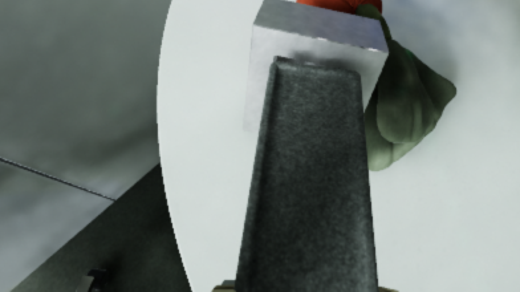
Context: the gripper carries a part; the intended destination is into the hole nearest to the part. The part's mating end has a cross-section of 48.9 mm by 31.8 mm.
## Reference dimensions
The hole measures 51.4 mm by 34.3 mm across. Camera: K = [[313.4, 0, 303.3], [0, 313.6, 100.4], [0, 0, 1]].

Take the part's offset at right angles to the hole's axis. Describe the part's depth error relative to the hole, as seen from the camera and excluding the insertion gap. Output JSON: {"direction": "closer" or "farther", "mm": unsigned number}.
{"direction": "closer", "mm": 9.7}
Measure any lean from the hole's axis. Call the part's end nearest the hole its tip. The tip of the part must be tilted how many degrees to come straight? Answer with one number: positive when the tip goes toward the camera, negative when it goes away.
-14°
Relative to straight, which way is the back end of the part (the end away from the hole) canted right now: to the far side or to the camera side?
Far side
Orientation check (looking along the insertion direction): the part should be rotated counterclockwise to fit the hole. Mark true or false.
False
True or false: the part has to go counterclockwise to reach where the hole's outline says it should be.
False.
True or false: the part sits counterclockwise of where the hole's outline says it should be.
True.
